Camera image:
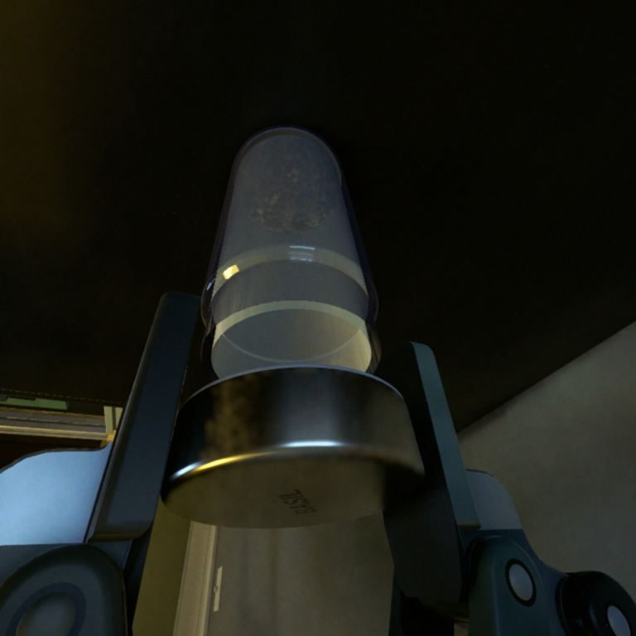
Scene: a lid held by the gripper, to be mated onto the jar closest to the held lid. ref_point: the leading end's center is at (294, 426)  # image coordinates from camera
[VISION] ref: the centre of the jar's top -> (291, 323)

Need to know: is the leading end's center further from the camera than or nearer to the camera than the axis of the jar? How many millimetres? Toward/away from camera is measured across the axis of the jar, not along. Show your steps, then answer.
Leading end at (294, 426), jar at (291, 323)
Gap along the axis ≈ 25.6 mm
Pushed straight on, it lands at (292, 329)
Its miss has a component of 6.0 px further from the camera
Scale that way ≈ 2.63 px/mm
Offset = 6.0 / 2.63 = 2.3 mm
Final answer: 2.3 mm further
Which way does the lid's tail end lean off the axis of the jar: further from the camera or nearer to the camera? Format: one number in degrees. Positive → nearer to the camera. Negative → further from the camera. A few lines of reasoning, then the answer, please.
Leading end at (294, 426)
10 mm back along its center line: (296, 478)
If it were straight, that would be at (296, 478)
The difference has a component of 0.2 px further from the camera
At about 1.8 px/mm, that's 0.2 / 1.8 = 0.1 mm
Its tail end leans asin(0.1 / 10) = 1° that way, so its leading end points nearer to the camera
Final answer: -1
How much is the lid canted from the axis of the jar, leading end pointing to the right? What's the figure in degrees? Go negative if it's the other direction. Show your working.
Leading end at (294, 426)
10 mm back along its center line: (296, 478)
If it were straight, that would be at (296, 478)
The difference has a component of 0.4 px to the right
At about 5.54 px/mm, that's 0.4 / 5.54 = 0.1 mm
Its tail end leans asin(0.1 / 10) = 1° that way, so its leading end points to the left
Final answer: -1
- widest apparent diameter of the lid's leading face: 230 px
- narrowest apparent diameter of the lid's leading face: 102 px
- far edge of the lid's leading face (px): (295, 464)
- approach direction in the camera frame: [-0.07, -0.73, 0.67]
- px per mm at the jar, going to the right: 4.0
